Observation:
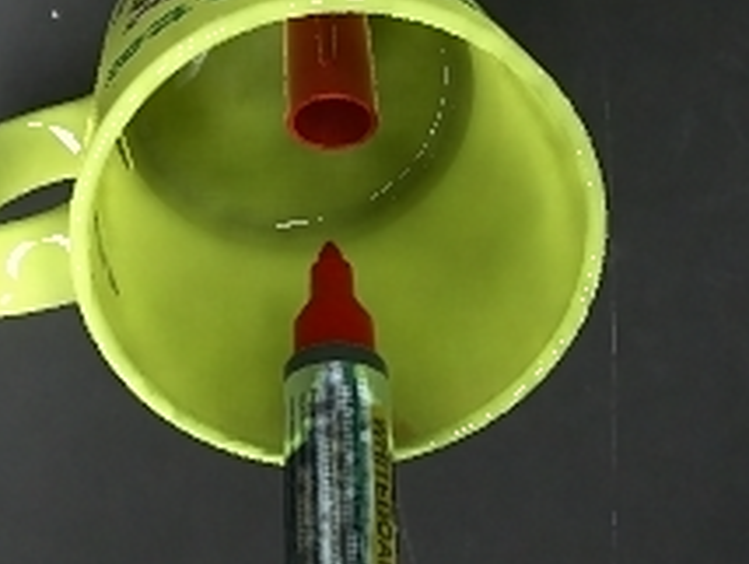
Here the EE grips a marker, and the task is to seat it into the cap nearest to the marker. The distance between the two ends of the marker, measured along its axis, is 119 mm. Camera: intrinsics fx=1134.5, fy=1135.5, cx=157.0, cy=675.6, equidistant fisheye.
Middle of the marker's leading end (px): (329, 242)
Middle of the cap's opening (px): (332, 123)
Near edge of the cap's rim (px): (331, 98)
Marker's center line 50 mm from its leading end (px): (339, 494)
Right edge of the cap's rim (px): (372, 122)
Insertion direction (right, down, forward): [0.03, -0.98, 0.19]
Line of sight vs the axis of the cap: 51°
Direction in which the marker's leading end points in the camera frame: [0.03, -0.97, 0.25]
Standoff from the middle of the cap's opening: 30.0 mm
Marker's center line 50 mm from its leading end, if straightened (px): (338, 500)
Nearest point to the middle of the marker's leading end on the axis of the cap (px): (339, 249)
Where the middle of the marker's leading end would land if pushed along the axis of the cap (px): (323, 115)
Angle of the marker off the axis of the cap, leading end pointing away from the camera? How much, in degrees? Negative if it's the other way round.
3
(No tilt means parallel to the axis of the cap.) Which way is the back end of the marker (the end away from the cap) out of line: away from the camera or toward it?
Toward it
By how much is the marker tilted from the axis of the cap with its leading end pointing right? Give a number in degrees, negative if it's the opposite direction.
0
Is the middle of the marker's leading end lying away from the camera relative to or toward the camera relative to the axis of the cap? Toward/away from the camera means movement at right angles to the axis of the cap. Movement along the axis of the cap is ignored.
Toward
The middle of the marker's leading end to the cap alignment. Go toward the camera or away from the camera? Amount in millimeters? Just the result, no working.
Away, 2.5 mm
